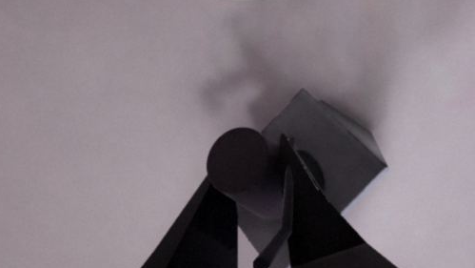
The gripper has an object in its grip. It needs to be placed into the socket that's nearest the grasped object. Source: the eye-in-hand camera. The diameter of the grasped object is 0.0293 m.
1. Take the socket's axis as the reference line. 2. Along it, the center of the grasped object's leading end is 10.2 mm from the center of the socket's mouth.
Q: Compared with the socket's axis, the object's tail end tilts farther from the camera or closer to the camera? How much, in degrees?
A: Closer, 2°
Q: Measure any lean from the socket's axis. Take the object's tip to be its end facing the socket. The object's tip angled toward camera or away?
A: away
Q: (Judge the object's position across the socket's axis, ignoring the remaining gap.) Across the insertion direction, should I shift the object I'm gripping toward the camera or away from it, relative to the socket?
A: I should shift it toward the camera.
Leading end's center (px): (274, 181)
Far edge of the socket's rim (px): (252, 186)
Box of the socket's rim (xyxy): [252, 146, 324, 225]
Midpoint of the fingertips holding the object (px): (258, 157)
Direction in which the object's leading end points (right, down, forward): [0.29, 0.42, 0.86]
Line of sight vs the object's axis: 24°
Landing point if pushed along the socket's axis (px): (282, 181)
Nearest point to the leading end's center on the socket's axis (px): (278, 185)
